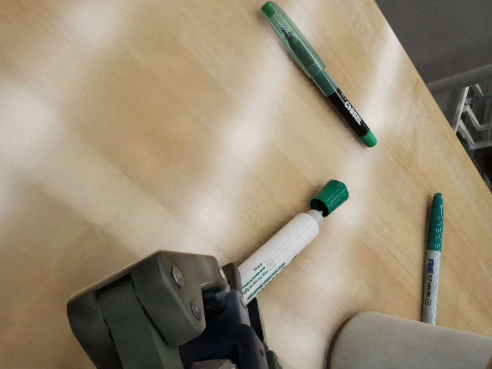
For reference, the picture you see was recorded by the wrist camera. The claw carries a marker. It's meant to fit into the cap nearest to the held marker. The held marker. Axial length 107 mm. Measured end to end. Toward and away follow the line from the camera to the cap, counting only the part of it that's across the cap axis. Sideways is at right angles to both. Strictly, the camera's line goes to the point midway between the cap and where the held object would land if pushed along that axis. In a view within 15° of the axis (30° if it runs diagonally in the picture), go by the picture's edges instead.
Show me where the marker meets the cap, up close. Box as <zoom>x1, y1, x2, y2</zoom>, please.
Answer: <zoom>260, 170, 360, 270</zoom>
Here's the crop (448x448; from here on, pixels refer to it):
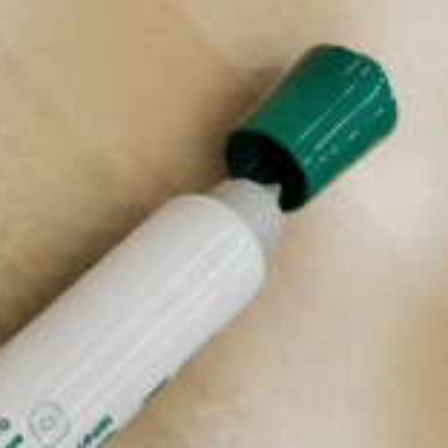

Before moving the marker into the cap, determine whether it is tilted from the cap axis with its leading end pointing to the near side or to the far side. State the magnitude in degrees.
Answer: far side, 1.1°
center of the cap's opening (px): [265, 171]
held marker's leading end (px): [278, 185]
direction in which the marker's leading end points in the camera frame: [0.68, -0.49, 0.54]
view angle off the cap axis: 51.6°

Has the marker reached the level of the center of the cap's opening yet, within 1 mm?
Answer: yes
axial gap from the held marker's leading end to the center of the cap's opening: 0.0003 m
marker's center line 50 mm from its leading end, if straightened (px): [59, 397]
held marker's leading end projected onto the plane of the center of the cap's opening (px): [279, 184]
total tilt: 1.4°
